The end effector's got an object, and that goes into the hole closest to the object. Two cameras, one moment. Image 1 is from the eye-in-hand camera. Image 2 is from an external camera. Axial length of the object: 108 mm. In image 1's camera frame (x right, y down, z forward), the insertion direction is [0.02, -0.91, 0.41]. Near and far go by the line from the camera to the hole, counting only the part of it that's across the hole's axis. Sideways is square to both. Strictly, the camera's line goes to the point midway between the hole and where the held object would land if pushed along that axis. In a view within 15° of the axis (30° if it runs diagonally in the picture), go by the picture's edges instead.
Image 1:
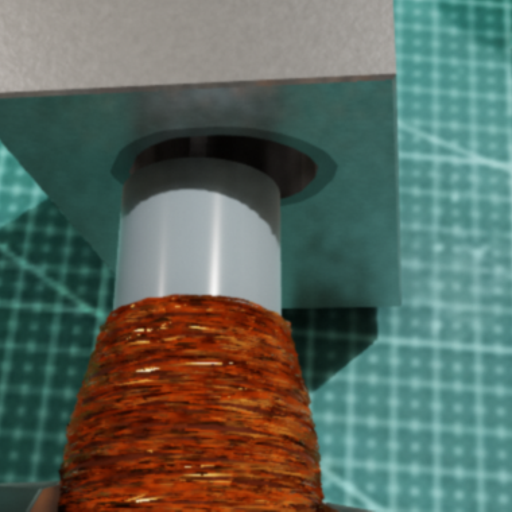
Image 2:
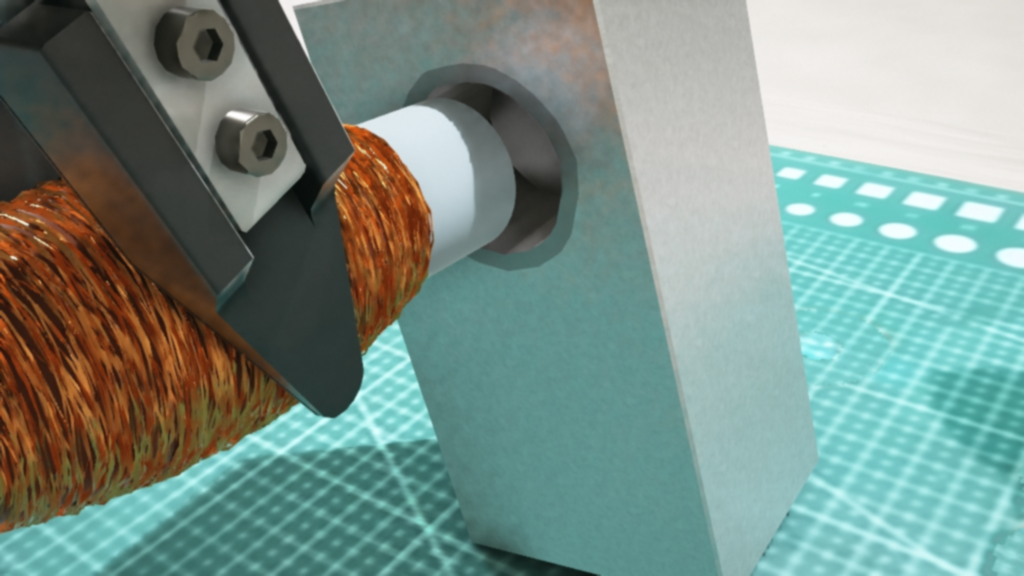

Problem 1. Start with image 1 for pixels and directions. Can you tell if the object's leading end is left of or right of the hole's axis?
left
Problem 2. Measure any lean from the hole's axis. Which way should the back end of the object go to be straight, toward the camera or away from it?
Away from the camera, by 6°.
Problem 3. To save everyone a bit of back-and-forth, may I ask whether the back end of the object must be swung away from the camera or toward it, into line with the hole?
Away
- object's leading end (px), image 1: (201, 195)
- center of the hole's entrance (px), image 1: (223, 172)
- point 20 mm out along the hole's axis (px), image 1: (220, 295)
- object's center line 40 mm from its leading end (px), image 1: (191, 454)
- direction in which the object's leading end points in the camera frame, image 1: [0.02, -0.86, 0.51]
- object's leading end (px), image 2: (451, 174)
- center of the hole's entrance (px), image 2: (484, 170)
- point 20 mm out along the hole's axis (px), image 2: (406, 221)
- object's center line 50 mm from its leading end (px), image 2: (204, 288)
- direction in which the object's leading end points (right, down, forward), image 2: [0.57, -0.36, 0.74]
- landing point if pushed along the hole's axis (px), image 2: (466, 165)
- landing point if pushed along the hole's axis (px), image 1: (202, 170)
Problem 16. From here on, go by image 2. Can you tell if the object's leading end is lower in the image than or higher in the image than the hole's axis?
higher
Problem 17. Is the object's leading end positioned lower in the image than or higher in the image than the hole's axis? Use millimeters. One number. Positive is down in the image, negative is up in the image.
-2
